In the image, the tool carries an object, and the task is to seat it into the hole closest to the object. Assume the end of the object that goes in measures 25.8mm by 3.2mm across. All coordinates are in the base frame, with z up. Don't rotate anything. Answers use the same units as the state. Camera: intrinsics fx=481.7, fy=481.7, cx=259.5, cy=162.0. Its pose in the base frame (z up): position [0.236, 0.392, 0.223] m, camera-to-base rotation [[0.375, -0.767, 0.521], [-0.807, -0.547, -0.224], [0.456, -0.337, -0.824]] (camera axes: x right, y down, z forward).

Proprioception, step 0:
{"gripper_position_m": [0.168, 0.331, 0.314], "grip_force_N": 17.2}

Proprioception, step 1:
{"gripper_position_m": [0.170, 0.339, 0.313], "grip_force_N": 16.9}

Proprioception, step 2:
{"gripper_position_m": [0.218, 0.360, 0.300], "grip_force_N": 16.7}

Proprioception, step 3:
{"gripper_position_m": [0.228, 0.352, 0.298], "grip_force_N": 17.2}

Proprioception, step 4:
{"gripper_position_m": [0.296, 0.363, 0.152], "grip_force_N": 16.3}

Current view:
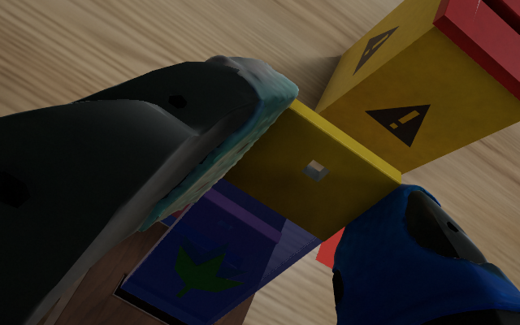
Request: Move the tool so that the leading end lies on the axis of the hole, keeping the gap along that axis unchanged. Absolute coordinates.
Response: [0.296, 0.362, 0.152]
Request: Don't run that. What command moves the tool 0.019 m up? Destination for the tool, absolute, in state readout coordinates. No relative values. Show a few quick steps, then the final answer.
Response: Now at [0.296, 0.363, 0.152]
Move by [0.000, 0.000, 0.019]
x: 0.296 + 0.000 = 0.296
y: 0.363 + 0.000 = 0.363
z: 0.152 + 0.019 = 0.171
Final answer: [0.296, 0.363, 0.171]
